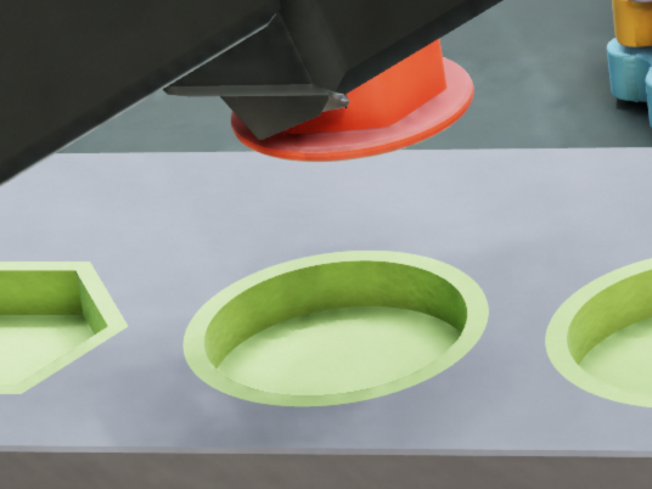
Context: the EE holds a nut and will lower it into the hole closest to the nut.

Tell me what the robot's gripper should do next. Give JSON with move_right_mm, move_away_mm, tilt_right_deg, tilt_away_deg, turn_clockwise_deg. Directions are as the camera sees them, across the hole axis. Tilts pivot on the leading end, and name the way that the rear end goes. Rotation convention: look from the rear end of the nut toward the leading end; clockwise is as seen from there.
{"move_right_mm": -6.9, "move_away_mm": 0.2, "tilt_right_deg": 1, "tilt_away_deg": -4, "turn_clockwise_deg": 0}
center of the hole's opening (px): (335, 326)
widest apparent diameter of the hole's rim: 265 px
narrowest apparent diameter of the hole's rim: 130 px
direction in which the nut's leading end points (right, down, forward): [0.16, 0.89, 0.43]
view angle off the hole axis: 61 degrees
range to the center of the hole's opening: 71.2 cm
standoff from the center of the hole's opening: 34 mm
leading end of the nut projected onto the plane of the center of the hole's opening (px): (382, 320)
